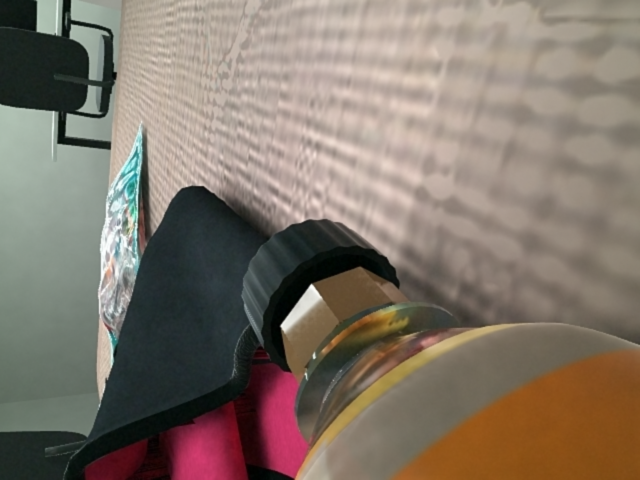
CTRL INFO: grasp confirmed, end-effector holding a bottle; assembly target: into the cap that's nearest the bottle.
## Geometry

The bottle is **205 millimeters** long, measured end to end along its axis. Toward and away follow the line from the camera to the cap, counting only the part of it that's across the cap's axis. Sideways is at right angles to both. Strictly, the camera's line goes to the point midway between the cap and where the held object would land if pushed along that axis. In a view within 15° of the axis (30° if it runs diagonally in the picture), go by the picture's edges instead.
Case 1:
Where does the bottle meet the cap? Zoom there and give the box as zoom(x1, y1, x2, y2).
zoom(180, 90, 570, 480)
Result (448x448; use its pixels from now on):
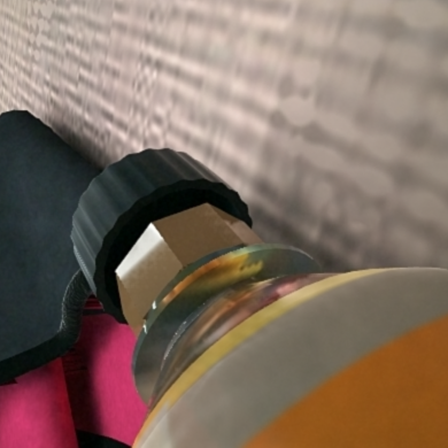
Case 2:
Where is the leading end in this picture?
[184, 267]
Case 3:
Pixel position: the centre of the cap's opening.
[177, 257]
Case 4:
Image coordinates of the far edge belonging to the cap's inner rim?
[210, 298]
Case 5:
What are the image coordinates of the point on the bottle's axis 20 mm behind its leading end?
[244, 350]
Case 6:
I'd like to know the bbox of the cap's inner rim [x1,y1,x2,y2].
[105, 189, 244, 320]
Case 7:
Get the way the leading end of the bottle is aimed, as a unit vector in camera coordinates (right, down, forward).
[-0.41, -0.48, 0.78]
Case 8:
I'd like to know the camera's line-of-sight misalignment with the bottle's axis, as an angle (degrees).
48
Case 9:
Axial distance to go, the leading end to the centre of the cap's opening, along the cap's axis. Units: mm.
3 mm
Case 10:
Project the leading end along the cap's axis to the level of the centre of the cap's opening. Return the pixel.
[177, 259]
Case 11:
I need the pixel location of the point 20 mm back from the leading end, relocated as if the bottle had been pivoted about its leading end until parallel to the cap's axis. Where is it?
[246, 345]
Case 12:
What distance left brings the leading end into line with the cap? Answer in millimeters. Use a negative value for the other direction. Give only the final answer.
0
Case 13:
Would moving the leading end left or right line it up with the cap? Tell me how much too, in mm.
0 mm
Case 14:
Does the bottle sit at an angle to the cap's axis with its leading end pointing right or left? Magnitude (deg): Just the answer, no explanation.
2° right
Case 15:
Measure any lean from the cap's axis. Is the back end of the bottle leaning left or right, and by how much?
Left, 2°
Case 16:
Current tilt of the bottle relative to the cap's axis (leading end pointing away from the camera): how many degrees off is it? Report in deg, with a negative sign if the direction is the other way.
-2
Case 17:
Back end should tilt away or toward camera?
toward
